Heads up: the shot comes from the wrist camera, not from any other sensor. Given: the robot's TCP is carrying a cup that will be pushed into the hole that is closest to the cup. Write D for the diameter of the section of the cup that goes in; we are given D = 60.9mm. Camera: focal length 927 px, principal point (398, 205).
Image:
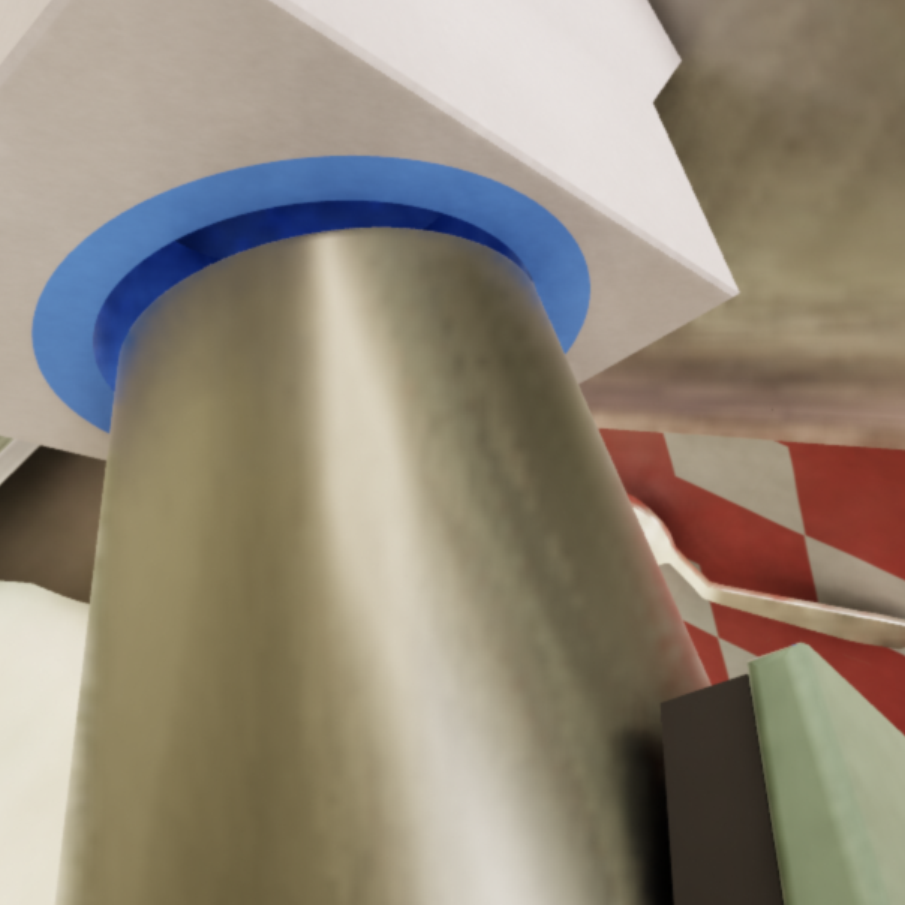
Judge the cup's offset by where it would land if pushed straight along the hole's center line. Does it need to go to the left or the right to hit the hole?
left
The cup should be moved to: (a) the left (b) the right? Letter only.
a
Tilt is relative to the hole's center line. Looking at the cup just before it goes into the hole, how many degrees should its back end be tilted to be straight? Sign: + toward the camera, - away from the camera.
+2°
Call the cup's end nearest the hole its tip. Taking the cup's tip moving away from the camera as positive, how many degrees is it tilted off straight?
-2°
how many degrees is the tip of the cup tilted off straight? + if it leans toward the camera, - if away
+2°
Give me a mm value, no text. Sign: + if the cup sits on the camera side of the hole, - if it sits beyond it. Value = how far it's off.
10
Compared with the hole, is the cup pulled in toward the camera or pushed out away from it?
Pulled in
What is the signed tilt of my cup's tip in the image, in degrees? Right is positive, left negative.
-2°
